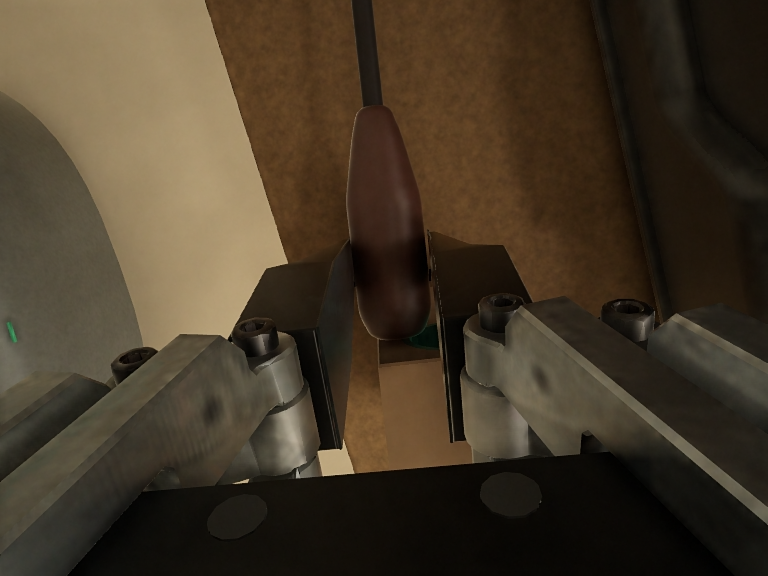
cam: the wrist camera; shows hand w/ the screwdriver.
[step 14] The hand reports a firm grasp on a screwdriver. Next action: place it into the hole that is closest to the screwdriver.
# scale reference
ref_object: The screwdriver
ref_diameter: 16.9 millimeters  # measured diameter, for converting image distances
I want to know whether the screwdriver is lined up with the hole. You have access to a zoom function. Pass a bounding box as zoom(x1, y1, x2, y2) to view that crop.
zoom(230, 80, 630, 480)
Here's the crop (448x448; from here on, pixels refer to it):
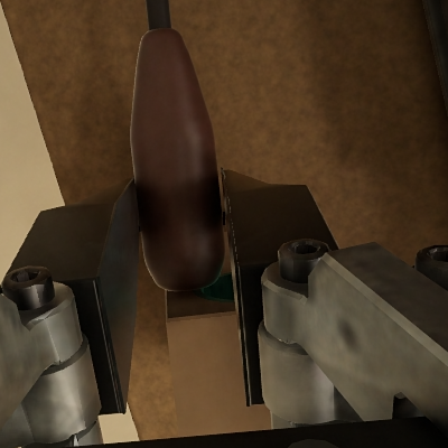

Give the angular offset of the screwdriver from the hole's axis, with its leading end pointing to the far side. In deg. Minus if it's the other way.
-3

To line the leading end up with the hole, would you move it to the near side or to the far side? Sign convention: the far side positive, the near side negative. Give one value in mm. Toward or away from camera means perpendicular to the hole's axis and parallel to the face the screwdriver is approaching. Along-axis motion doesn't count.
-1.0
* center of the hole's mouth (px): x=253, y=284
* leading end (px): x=188, y=286
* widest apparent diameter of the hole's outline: 108 px
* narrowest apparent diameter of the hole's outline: 29 px
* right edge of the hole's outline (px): x=307, y=279
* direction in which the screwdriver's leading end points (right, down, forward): [0.11, 0.99, 0.12]

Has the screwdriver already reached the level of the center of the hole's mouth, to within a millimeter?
yes
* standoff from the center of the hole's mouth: 0.5 mm
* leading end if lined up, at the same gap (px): x=253, y=282
